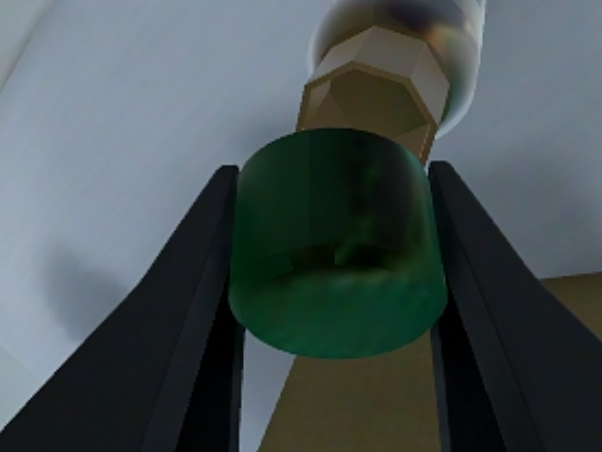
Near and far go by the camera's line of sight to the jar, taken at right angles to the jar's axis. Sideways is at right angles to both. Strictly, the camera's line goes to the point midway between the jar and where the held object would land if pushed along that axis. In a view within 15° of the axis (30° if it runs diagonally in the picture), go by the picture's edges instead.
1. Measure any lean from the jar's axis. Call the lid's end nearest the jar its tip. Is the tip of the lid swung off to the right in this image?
No.

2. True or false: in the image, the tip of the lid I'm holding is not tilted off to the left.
False

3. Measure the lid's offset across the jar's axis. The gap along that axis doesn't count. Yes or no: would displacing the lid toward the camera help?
Yes

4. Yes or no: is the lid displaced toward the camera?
No

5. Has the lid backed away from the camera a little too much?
Yes

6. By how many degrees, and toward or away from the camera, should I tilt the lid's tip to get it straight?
9 degrees, away from the camera.

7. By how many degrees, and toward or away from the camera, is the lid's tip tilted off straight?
9 degrees, toward the camera.
